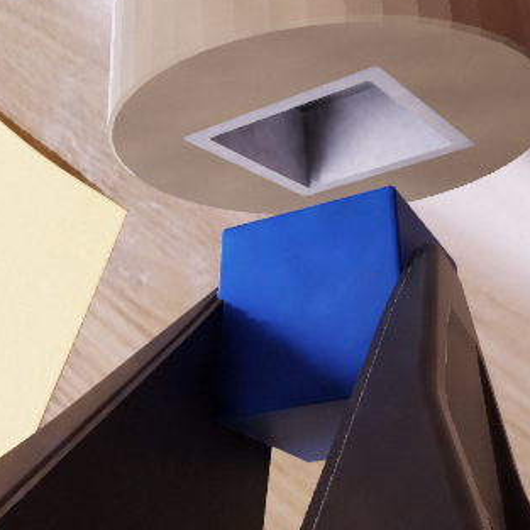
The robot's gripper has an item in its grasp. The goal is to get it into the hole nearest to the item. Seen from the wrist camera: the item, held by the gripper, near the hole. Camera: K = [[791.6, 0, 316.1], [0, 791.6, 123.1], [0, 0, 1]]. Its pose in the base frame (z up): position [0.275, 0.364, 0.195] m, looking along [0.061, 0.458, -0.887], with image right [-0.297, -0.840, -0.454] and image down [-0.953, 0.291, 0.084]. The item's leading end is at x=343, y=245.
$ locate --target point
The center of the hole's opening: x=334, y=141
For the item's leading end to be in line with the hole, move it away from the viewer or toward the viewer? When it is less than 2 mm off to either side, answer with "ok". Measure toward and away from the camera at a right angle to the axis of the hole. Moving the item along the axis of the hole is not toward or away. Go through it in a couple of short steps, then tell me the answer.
Leading end at x=343, y=245, hole at x=334, y=141
Gap along the axis ≈ 18.3 mm
Pushed straight in, it lands at x=333, y=128
Its miss has a component of 13.6 px toward the viewer
Scale that way ≈ 2.73 px/mm
Offset = 13.6 / 2.73 = 5.0 mm
Answer: Away
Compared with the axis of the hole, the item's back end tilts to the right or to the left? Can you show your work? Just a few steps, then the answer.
Leading end at x=343, y=245
20 mm back along its center line: x=349, y=388
If it were straight, that would be at x=357, y=393
The difference has a component of 7.3 px to the left
At about 7.81 px/mm, that's 7.3 / 7.81 = 0.9 mm
Its back end leans asin(0.9 / 20) = 3° that way, so its leading end points to the right
Answer: Left
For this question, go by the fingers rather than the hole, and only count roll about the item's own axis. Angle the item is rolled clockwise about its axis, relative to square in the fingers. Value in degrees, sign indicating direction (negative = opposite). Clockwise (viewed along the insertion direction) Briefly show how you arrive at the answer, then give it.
Across its leading end, its midline runs from x=265, y=264 to x=428, y=225
Square in the fingers, that would run from x=263, y=262 to x=429, y=227
So it's rolled about 3° anticlockwise
Answer: -3
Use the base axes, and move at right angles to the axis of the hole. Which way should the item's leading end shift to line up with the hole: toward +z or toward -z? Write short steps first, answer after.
Move to the right ≈ 0.1 mm, along [-0.21, -0.87, -0.44]
Move away from the viewer ≈ 5.0 mm, along [-0.37, 0.49, -0.79]
z: 0.1 × -0.44 + 5.0 × -0.79 = -4.0 mm
Answer: -z
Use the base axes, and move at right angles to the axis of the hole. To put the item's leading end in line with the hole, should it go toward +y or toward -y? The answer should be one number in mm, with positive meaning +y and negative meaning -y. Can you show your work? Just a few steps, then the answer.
Move to the right ≈ 0.1 mm, along [-0.21, -0.87, -0.44]
Move away from the viewer ≈ 5.0 mm, along [-0.37, 0.49, -0.79]
y: 0.1 × -0.87 + 5.0 × 0.49 = 2.4 mm
Answer: 2.4
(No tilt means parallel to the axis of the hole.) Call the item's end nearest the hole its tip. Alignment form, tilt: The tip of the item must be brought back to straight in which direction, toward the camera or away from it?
The tip must be brought back 10° toward the camera.
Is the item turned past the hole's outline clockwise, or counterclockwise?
clockwise
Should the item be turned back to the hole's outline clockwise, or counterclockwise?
counterclockwise
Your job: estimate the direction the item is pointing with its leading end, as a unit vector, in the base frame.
[0.81, 0.05, -0.58]
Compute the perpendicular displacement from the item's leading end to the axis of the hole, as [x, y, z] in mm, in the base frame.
[-1.9, 2.4, -3.9]
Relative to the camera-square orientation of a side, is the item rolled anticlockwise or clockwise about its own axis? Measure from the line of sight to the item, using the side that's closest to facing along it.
Anticlockwise
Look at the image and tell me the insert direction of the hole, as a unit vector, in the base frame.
[0.90, 0.00, -0.43]
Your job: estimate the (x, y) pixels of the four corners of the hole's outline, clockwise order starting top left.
x=207, y=138, x=368, y=80, x=453, y=144, x=308, y=188
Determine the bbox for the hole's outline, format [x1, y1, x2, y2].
[207, 80, 453, 188]
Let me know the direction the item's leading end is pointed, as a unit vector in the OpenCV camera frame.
[-0.02, -0.81, 0.59]
